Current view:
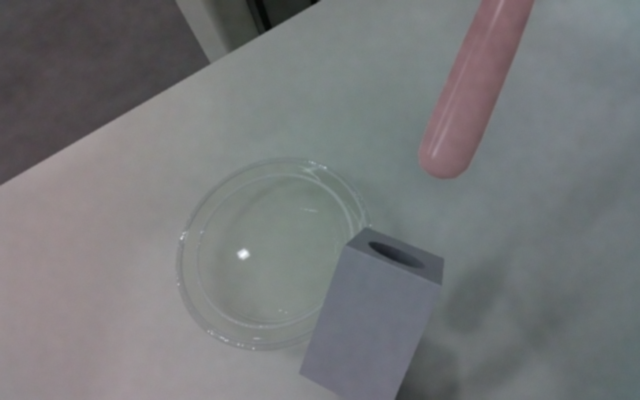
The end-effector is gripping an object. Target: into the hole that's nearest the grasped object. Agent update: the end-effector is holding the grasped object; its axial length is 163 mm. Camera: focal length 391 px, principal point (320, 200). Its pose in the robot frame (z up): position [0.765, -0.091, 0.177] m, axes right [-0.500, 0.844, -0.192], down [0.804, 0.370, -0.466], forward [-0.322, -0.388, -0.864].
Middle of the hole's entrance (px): (396, 254)
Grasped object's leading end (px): (435, 177)
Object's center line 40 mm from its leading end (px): (491, 42)
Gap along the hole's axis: 23.1 mm
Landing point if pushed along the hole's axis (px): (405, 252)
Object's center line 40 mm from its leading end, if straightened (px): (494, 28)

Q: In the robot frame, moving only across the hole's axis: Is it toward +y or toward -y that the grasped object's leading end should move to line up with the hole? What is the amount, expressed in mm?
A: -y, 1.4 mm

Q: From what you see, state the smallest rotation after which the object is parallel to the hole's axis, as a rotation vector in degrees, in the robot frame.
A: [-1, 13, -1]

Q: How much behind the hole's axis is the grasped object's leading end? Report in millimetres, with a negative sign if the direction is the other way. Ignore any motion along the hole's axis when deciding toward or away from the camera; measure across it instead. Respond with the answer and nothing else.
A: 5.5

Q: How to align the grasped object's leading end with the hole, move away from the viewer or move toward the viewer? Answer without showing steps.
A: Toward

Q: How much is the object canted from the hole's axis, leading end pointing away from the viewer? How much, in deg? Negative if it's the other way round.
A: -13

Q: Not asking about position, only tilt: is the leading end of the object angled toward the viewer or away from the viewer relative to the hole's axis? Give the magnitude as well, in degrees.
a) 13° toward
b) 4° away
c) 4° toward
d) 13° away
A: a

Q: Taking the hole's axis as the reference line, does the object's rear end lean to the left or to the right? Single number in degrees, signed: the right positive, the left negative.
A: 1

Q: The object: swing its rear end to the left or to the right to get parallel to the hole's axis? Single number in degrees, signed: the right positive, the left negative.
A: -1

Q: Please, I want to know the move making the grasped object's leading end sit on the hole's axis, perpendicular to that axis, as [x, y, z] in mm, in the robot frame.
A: [3.3, -1.4, 4.8]

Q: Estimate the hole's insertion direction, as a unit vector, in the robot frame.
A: [0.82, 0.00, -0.57]
